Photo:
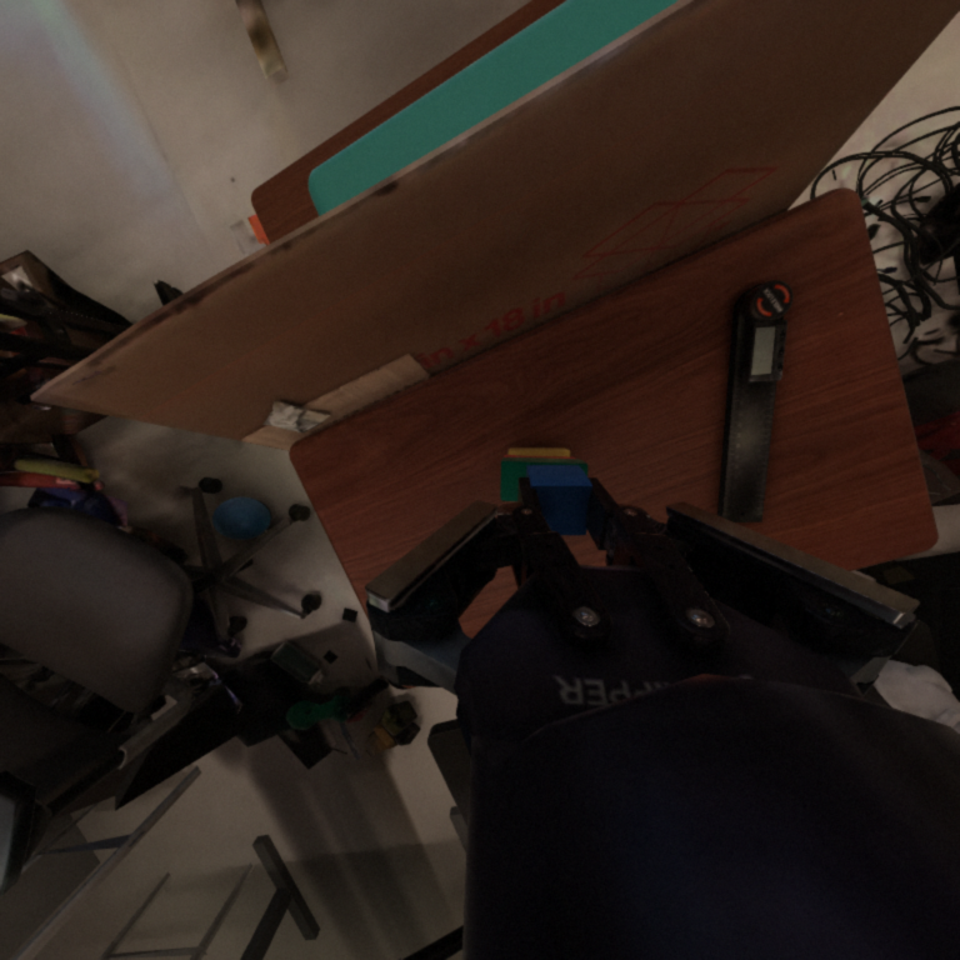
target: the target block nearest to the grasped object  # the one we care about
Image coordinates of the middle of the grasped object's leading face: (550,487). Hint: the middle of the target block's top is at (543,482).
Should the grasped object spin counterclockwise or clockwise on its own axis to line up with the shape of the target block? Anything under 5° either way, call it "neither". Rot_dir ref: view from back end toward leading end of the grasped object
neither
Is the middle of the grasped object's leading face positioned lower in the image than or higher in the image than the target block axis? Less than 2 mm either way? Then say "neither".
Higher
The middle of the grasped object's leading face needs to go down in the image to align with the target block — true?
Yes
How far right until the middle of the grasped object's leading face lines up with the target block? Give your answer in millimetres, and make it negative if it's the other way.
-2
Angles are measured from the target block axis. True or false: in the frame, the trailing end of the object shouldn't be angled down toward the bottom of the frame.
True
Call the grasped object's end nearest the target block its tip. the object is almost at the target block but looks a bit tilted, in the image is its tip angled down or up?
its tip is angled up.
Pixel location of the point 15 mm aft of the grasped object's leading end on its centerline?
(555,499)
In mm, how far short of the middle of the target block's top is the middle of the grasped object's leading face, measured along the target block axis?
Unclear from nearly end-on: about 22 to 44 mm. A side view would help.
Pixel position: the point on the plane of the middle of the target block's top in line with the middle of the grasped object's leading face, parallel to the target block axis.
(546,478)
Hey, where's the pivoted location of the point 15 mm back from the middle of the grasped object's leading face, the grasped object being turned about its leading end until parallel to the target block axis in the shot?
(553,493)
